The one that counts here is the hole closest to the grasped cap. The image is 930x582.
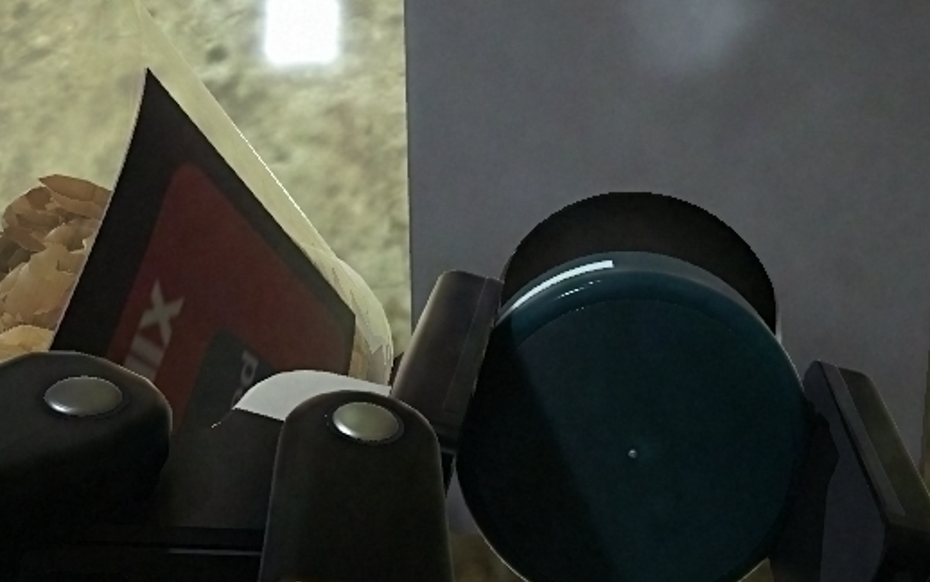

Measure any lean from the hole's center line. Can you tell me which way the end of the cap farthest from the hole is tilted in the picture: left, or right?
Right
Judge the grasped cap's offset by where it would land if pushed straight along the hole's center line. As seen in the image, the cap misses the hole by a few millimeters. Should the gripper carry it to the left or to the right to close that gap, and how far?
To the left, 0.7 mm
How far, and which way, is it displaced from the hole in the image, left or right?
0.7 mm right
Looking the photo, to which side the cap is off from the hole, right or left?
Right
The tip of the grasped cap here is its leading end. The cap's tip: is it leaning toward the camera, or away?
away
